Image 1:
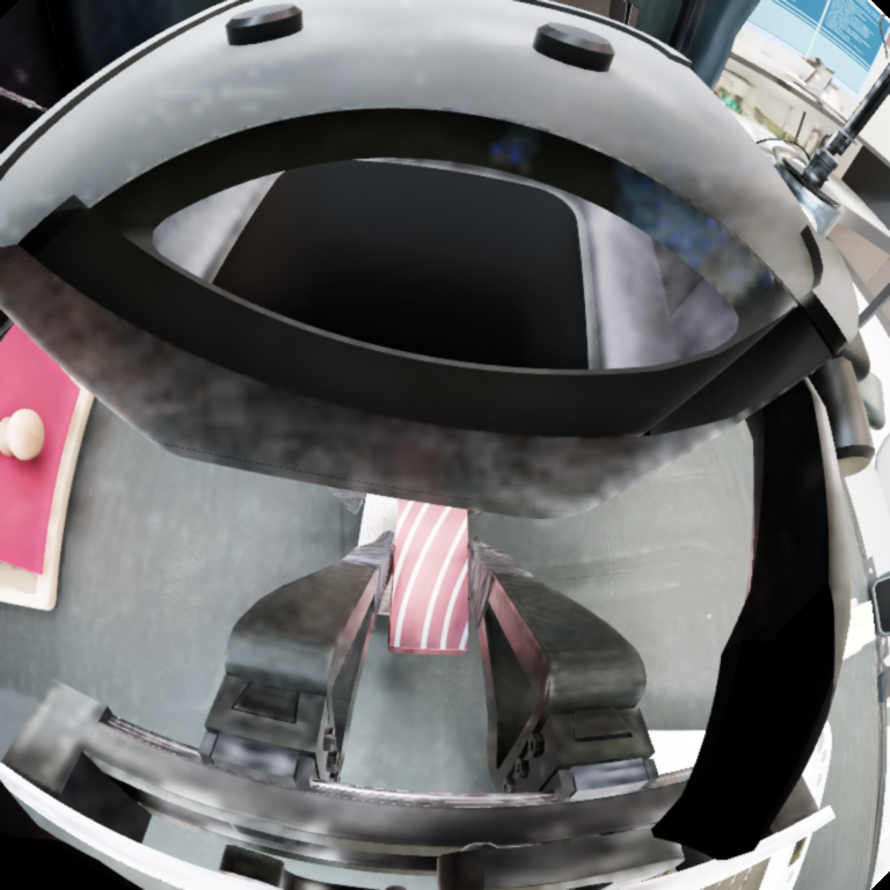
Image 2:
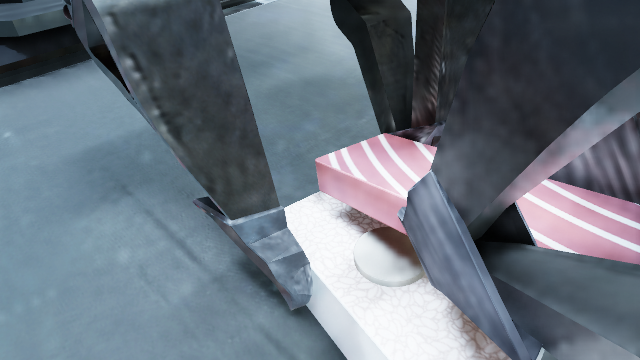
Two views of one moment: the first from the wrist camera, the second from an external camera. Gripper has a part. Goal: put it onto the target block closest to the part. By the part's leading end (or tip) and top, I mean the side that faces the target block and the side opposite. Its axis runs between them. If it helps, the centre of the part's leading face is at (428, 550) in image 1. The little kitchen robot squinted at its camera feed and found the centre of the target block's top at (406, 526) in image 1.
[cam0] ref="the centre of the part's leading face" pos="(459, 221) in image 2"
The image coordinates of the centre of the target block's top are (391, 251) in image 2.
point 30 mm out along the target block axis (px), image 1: (407, 502)
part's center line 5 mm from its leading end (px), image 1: (430, 544)
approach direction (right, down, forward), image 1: [-0.10, 0.44, 0.89]
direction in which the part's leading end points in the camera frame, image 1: [-0.16, 0.62, 0.77]
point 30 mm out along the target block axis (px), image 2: (395, 149)
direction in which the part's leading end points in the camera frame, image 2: [0.14, 0.90, 0.41]
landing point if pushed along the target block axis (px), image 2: (453, 263)
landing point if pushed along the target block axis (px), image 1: (426, 557)
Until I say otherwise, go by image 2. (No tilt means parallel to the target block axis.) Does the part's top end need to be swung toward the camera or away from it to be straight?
The top end needs to be swung toward the camera.
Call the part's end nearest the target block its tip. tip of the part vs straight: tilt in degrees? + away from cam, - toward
-11°
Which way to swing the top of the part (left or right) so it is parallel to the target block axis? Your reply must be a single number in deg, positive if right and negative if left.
7
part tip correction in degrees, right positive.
-7
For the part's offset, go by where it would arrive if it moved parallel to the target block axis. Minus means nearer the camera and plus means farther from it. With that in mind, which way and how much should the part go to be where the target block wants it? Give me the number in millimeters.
+1.2 mm
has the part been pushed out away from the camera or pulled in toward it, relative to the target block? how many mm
pulled in toward the camera, 1.2 mm
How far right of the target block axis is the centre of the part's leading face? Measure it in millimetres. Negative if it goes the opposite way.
14.8
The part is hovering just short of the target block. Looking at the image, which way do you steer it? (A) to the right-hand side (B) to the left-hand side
B
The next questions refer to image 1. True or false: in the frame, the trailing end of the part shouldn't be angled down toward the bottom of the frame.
False
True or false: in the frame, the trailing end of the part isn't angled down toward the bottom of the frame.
True
